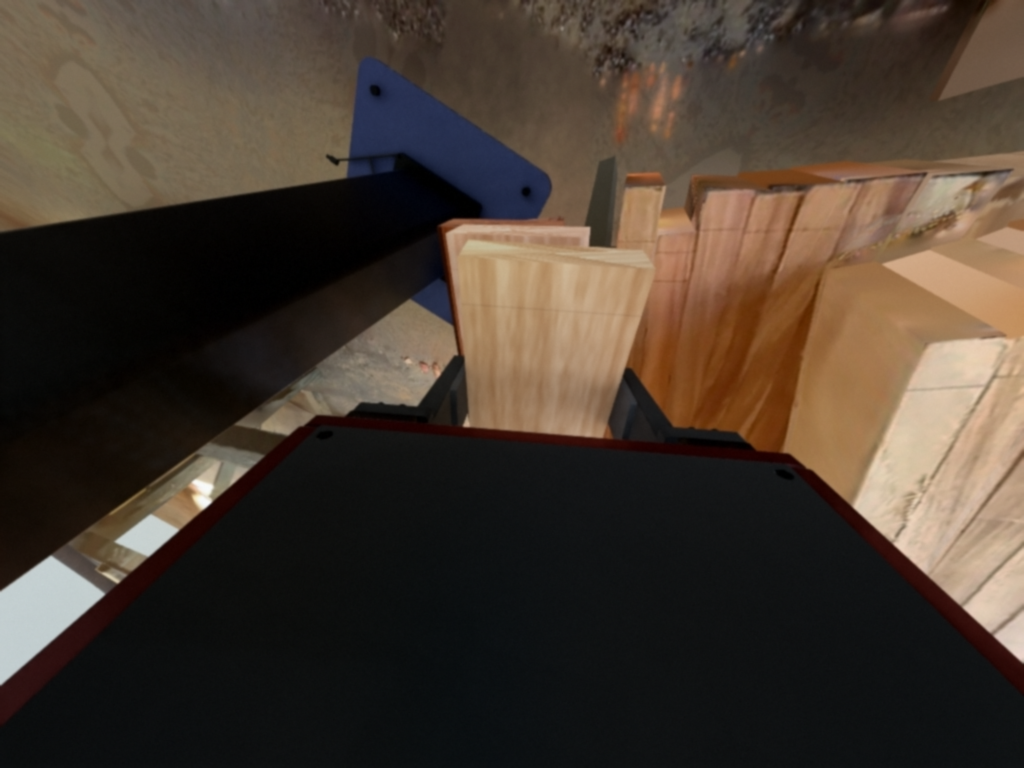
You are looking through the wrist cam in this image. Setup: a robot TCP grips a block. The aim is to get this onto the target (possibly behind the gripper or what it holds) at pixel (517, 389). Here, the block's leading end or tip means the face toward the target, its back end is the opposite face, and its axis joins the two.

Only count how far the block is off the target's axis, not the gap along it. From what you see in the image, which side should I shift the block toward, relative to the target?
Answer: The left

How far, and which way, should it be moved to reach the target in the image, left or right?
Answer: 17 mm left

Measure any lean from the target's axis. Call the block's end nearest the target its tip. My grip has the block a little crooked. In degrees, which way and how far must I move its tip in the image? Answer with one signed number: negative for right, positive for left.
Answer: -13°

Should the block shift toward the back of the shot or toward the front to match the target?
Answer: Toward the back

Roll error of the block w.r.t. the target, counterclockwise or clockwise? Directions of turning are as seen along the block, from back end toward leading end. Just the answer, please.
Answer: Clockwise
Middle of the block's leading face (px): (535, 411)
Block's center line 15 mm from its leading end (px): (535, 429)
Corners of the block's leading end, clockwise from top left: (468, 239), (642, 250), (572, 502), (480, 494)
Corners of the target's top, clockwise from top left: (445, 232), (584, 236), (563, 490), (481, 470)
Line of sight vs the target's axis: 41 deg
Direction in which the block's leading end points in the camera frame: [0.08, -0.64, 0.77]
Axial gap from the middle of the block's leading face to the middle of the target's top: 22 mm
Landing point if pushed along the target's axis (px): (544, 390)
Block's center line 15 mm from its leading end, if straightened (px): (529, 427)
